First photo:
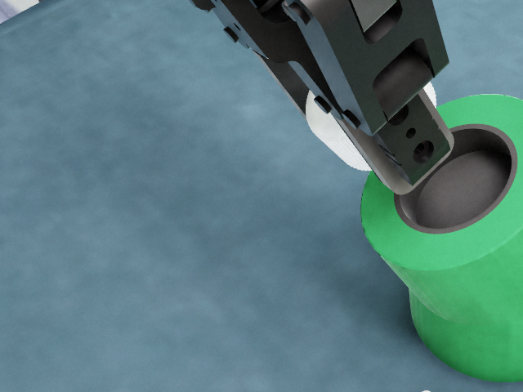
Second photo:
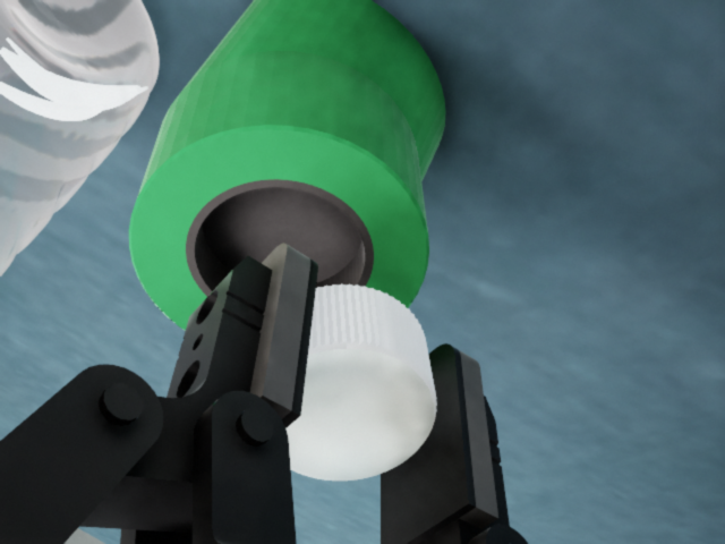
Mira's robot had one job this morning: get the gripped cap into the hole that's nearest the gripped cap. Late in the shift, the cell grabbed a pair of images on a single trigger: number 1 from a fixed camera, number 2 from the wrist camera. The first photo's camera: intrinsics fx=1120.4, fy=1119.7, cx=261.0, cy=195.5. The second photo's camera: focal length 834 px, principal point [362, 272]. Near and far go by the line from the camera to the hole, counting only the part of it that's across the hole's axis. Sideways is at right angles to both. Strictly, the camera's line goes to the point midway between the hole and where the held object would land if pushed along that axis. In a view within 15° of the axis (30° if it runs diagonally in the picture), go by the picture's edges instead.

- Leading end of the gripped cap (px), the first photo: [386, 120]
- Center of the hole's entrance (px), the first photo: [454, 177]
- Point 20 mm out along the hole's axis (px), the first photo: [423, 136]
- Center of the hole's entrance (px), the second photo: [280, 258]
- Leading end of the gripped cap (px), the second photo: [340, 354]
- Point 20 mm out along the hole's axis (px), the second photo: [274, 325]
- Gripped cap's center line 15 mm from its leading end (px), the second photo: [344, 408]
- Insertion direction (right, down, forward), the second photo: [-0.02, -0.64, 0.77]
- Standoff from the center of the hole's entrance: 21.9 mm
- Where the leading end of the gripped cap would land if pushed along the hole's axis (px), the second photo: [340, 279]
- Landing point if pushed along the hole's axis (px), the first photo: [420, 165]
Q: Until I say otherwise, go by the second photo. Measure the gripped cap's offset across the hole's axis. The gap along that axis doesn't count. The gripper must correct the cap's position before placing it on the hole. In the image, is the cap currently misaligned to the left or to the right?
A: To the right
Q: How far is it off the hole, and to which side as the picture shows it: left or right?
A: 12.7 mm to the right
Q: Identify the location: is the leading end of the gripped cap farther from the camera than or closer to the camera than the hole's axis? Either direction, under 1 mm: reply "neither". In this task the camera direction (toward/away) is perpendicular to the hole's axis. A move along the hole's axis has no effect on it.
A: Farther
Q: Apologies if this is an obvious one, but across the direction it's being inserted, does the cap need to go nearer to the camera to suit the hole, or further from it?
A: nearer
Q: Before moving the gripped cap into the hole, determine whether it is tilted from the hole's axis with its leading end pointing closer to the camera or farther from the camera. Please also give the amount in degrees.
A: Farther, 6°
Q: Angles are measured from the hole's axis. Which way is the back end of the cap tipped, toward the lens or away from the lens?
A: Toward the lens
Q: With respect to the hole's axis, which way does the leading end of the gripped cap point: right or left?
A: Left
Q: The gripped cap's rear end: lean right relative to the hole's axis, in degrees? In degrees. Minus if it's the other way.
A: 3
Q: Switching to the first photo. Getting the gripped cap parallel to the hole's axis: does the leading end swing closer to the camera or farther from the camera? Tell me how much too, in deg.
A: Closer, 3°
